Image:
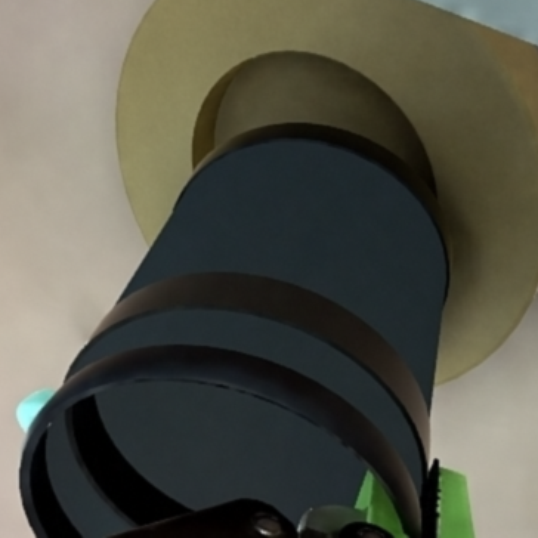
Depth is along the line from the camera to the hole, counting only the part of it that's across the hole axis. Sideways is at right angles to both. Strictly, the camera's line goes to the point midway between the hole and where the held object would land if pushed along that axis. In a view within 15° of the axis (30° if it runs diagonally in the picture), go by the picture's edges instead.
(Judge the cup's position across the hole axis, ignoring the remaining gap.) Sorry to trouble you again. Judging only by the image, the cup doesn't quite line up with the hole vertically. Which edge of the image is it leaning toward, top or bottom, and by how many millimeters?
Bottom, 14.6 mm
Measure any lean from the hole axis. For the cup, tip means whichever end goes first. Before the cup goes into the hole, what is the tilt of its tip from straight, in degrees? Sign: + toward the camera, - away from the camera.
-8°
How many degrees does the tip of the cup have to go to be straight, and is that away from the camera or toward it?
8°, toward the camera
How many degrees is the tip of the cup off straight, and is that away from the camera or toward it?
8°, away from the camera
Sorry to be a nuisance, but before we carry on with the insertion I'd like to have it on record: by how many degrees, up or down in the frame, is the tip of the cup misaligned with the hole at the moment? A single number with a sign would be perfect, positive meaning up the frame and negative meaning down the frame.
+16°
